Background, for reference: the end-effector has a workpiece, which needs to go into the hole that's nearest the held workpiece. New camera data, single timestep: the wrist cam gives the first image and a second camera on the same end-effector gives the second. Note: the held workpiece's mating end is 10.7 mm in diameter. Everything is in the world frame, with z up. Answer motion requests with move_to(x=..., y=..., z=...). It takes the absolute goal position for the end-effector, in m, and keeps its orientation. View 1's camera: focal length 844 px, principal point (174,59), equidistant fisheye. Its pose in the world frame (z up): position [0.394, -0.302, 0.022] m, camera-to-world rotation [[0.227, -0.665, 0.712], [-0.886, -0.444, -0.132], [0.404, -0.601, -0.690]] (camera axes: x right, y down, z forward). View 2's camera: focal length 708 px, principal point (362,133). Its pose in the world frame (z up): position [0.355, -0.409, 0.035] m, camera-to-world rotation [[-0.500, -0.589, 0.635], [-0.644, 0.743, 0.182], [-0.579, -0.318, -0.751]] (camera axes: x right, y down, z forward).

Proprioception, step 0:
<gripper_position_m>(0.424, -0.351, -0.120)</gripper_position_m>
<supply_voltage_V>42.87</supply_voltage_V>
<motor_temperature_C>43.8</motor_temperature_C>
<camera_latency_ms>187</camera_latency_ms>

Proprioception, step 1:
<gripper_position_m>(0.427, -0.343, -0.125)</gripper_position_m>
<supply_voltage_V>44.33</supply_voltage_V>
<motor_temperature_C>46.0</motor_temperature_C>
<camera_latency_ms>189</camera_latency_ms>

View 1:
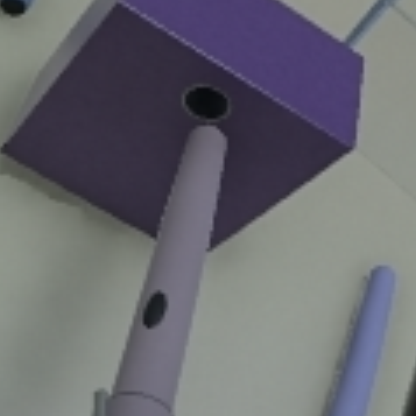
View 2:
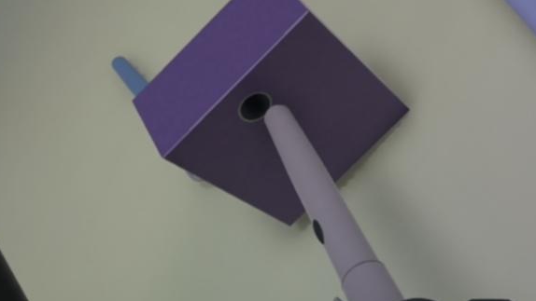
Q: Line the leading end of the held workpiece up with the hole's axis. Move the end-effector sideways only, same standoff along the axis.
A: move_to(x=0.427, y=-0.339, z=-0.122)

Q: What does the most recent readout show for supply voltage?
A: 44.33 V
